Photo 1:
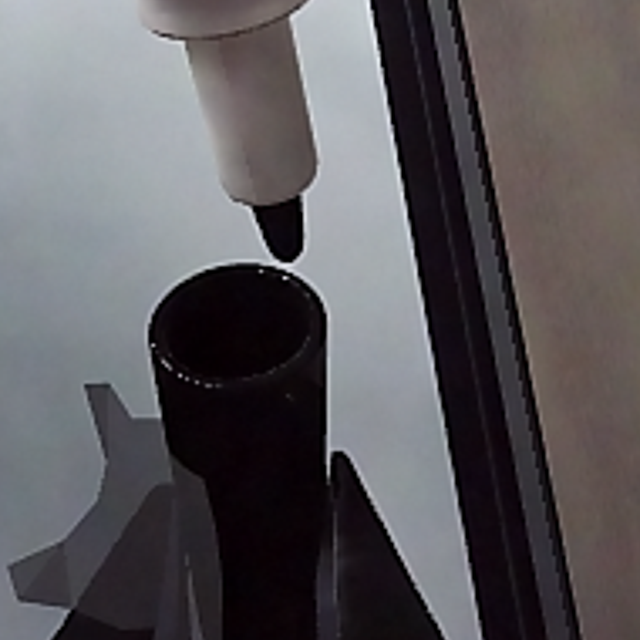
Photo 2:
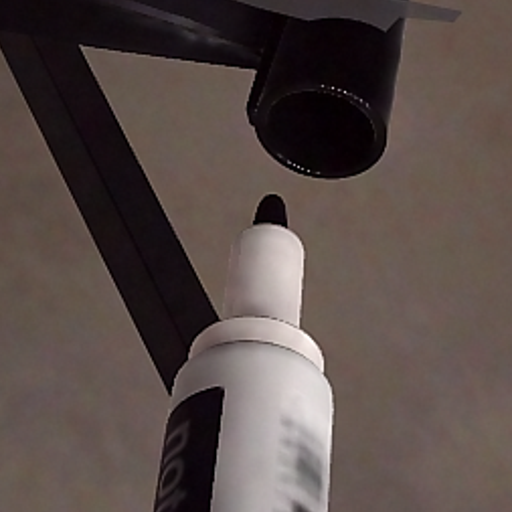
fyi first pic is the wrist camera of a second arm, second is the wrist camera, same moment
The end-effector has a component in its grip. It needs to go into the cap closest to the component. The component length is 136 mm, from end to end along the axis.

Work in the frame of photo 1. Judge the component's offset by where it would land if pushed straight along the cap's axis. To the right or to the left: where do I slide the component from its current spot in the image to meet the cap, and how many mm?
To the left, 4.3 mm

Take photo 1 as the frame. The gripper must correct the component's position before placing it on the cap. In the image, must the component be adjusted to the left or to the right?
To the left

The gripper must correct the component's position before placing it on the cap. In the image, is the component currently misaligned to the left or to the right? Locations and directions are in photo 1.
To the right

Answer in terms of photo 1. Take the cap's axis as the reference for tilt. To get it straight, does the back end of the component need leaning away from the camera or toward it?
Toward the camera

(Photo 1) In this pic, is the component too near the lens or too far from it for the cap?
Too near

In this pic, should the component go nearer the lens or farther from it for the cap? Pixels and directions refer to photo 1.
Farther

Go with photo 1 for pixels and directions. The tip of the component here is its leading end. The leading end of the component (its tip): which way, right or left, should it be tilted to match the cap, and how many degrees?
Left, 8.3°

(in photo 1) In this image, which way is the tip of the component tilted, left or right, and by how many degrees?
Right, 8.3 degrees

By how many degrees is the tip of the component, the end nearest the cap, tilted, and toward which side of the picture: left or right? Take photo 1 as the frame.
8.3° to the right
